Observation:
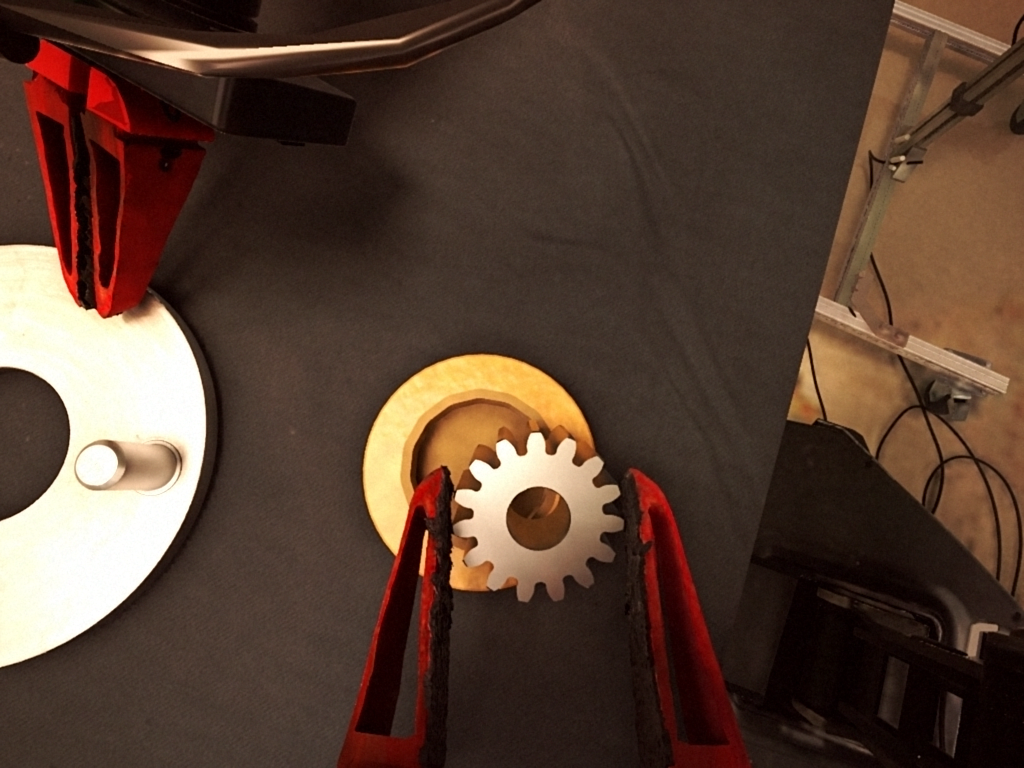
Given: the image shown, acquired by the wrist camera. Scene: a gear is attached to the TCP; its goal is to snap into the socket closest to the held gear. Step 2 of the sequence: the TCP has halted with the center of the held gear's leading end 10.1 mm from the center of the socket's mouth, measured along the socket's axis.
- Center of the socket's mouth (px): (481, 467)
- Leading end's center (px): (533, 493)
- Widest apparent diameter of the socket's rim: 143 px
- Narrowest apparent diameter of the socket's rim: 139 px
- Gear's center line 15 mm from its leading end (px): (536, 507)
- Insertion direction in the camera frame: [-0.03, 0.18, 0.98]
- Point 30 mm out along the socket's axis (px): (477, 464)
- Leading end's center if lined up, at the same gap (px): (480, 466)
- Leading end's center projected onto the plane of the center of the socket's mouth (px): (531, 492)
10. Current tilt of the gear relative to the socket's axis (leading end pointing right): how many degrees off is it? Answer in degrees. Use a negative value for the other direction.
1
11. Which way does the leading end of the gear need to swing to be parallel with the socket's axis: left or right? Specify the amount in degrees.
Left, 1 deg
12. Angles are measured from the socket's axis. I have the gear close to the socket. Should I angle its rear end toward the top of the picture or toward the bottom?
Top
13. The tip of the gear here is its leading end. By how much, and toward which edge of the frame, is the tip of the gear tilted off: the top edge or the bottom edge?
13° toward the top edge
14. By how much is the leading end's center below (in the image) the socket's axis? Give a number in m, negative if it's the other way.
0.0075
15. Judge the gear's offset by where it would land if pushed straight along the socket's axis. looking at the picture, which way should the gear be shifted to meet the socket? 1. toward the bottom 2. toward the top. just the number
2
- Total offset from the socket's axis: 0.0172 m
